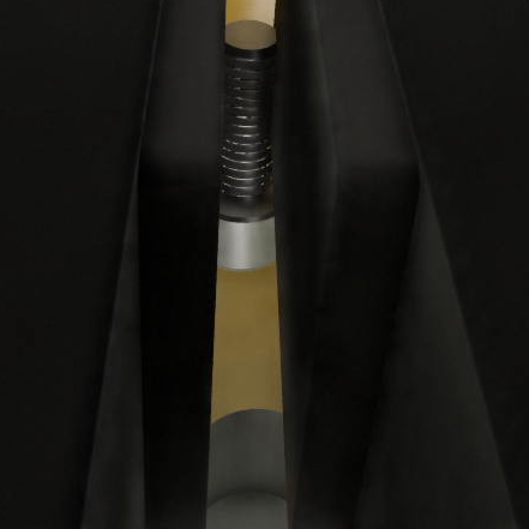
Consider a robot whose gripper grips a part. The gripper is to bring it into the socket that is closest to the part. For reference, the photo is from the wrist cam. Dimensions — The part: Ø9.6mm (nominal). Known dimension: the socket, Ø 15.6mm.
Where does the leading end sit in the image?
[239, 233]
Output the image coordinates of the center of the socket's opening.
[261, 475]
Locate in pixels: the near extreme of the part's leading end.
[235, 275]
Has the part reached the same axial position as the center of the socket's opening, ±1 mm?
no
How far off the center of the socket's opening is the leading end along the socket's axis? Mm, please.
30 mm
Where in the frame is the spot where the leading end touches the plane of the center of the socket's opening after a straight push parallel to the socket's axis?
[225, 480]
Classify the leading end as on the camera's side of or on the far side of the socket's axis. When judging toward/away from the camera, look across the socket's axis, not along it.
camera's side
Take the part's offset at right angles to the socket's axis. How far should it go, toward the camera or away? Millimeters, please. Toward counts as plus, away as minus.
-1 mm
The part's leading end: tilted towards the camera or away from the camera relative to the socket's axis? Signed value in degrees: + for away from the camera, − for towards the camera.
4.9
